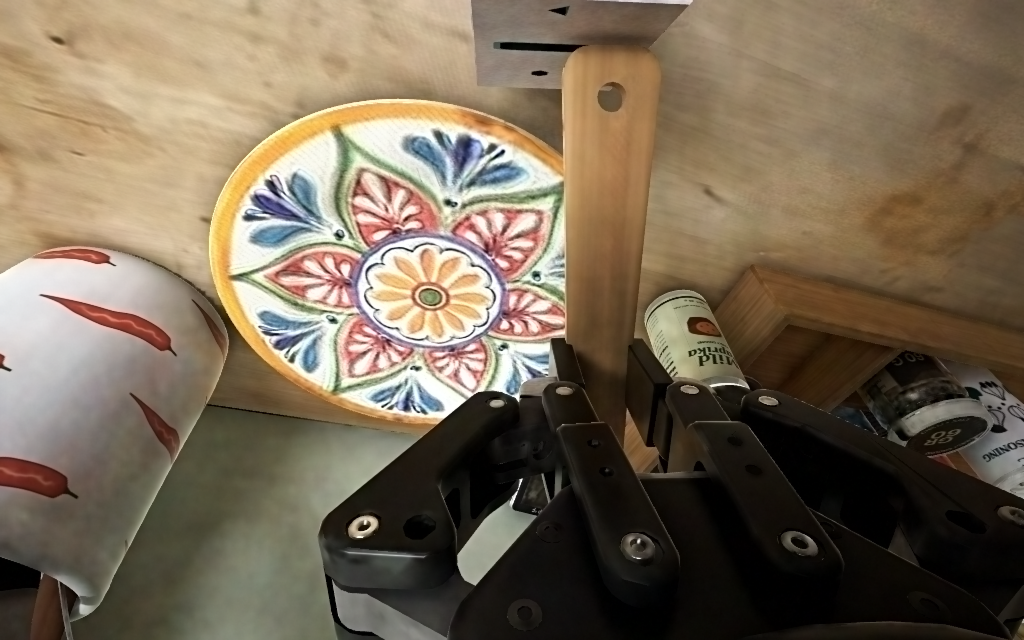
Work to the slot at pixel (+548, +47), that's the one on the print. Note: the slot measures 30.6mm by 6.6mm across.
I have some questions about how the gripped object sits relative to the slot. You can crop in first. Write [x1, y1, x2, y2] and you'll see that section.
[450, 0, 890, 440]
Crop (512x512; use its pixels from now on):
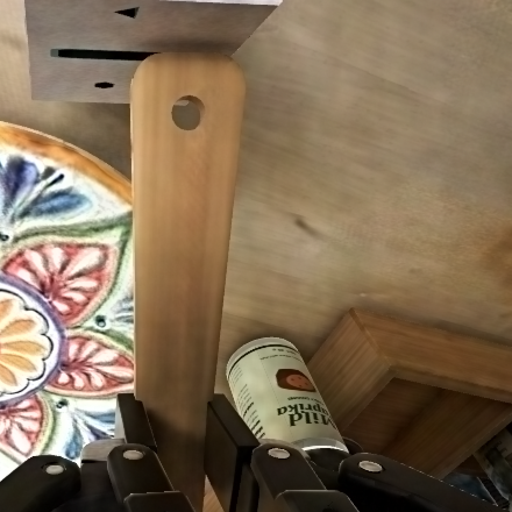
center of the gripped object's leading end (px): (189, 55)
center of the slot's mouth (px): (114, 55)
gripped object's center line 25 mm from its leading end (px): (182, 157)
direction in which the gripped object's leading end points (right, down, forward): [0.01, -0.97, -0.25]
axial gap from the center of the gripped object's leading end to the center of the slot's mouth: 2 mm
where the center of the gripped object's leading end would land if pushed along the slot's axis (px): (189, 46)
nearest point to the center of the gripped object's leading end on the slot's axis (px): (114, 63)
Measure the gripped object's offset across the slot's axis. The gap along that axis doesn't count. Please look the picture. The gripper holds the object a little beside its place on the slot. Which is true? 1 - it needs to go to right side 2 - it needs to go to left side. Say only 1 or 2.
2
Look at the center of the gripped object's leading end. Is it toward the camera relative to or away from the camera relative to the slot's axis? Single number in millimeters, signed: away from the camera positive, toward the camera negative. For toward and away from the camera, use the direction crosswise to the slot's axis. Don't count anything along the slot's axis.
-5
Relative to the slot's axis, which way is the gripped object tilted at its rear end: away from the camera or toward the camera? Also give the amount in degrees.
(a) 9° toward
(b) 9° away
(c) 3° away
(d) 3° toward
c
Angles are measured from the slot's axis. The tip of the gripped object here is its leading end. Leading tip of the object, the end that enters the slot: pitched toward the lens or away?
Toward the lens
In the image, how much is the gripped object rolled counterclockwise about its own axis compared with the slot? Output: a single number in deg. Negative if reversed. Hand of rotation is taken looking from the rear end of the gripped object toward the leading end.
+1
